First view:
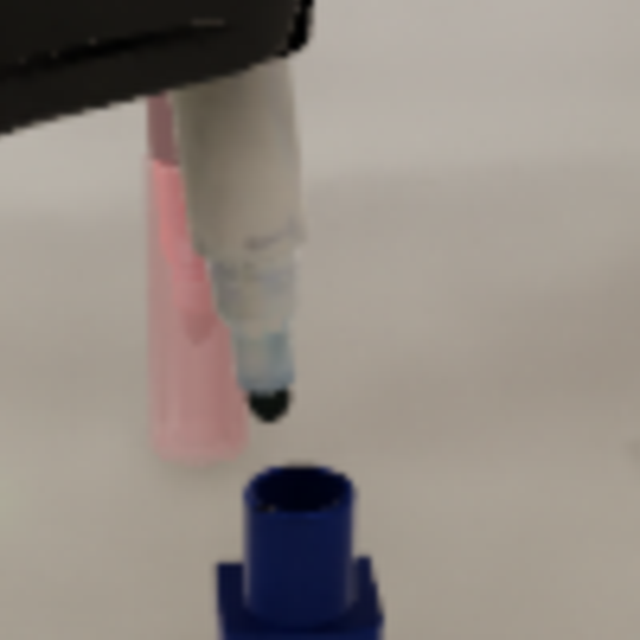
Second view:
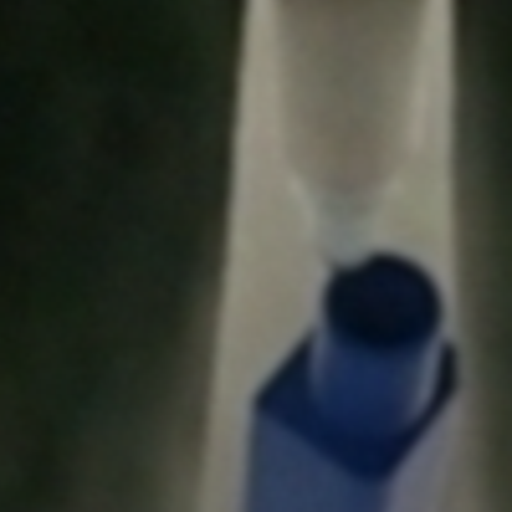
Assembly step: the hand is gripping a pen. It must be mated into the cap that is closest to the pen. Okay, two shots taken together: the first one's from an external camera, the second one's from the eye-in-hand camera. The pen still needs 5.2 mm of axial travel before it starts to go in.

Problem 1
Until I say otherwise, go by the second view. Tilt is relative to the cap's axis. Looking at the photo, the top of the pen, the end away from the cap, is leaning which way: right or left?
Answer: left
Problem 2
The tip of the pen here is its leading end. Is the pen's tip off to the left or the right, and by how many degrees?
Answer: The right, 3°
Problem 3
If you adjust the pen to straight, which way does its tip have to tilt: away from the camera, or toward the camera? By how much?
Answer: Toward the camera, 5 degrees
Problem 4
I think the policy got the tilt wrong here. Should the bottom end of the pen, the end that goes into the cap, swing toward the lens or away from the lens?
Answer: toward
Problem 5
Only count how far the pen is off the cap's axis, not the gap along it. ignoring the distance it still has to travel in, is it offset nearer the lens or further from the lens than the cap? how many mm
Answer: nearer the lens, 1 mm
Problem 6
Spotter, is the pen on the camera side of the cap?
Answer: Yes
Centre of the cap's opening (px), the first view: [299, 489]
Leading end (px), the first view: [271, 419]
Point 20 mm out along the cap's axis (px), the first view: [300, 259]
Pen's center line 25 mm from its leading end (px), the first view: [236, 125]
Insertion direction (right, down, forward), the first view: [0.04, 0.98, 0.21]
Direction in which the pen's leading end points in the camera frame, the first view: [0.14, 0.97, 0.19]
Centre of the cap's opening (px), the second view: [382, 302]
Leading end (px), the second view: [343, 260]
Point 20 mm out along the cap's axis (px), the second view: [411, 123]
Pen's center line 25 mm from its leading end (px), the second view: [348, 39]
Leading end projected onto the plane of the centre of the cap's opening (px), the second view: [338, 303]
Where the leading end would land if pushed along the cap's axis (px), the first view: [271, 475]
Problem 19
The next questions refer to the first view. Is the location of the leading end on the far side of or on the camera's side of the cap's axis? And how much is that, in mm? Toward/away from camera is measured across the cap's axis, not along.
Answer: Far side, 2 mm
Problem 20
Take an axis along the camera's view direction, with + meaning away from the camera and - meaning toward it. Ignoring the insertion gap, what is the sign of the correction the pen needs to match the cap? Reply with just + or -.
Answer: -
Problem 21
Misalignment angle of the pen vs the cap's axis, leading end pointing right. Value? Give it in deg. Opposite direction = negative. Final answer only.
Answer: 6
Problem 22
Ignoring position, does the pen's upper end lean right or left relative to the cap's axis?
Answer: Left
